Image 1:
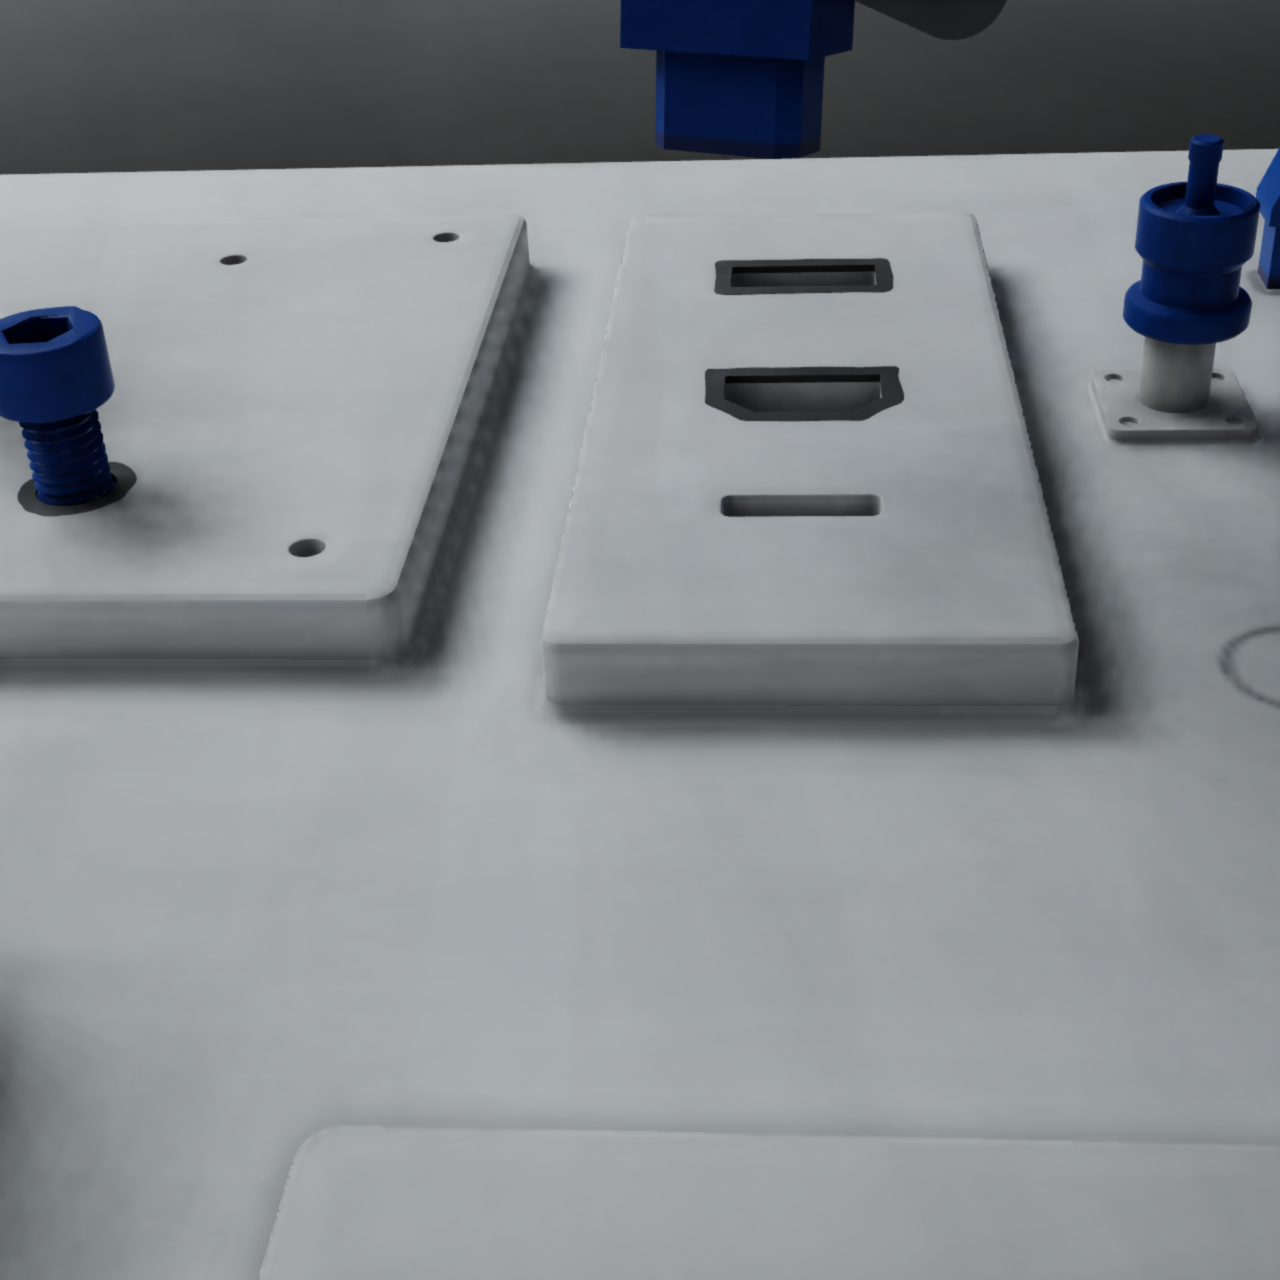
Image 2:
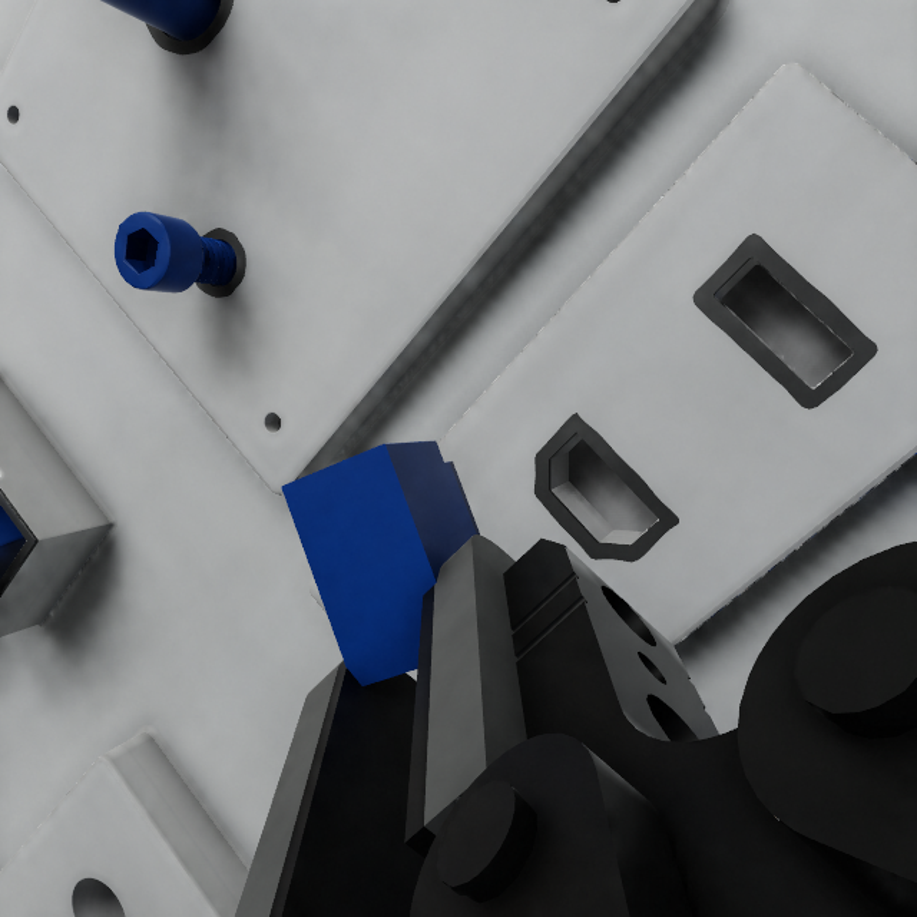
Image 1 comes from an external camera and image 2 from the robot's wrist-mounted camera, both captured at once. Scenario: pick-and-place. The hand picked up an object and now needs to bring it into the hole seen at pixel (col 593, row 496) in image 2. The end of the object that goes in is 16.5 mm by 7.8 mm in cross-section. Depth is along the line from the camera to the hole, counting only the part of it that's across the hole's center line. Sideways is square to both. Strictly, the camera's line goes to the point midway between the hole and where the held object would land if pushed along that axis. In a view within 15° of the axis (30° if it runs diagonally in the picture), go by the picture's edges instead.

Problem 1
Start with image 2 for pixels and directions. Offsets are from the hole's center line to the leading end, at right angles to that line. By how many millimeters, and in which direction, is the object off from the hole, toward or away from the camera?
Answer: 9.1 mm away from the camera

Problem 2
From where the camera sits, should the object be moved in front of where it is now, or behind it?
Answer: in front

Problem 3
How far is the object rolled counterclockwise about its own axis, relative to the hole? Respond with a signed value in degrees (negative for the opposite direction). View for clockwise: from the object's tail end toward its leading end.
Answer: -22.4

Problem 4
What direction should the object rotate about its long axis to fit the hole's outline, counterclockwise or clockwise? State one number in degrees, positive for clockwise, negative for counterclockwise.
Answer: -22.4

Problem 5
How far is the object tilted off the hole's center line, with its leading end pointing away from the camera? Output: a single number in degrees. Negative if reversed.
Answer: 9.5

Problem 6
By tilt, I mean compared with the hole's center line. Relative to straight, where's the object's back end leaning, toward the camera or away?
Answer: It's leaning toward the camera.

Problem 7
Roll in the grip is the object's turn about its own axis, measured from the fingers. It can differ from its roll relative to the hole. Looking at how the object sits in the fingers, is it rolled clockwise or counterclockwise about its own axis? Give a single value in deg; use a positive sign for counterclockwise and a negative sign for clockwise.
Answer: -22.6
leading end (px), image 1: (733, 149)
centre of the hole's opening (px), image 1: (801, 393)
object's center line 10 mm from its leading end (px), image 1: (736, 49)
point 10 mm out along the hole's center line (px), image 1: (801, 313)
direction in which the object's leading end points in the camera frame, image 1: [-0.01, 0.92, 0.40]
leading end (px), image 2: (448, 532)
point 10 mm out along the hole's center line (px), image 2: (575, 507)
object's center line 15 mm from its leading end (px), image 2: (407, 550)
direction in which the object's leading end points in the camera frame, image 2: [0.28, -0.04, 0.96]
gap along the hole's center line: 3.15 cm
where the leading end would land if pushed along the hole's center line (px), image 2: (530, 493)
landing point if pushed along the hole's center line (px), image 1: (737, 421)

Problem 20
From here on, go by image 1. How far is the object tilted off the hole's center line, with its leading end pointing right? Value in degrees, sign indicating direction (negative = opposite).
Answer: -2.6

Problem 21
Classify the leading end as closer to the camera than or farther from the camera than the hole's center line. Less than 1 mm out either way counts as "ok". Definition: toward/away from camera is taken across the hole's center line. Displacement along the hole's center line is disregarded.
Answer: closer
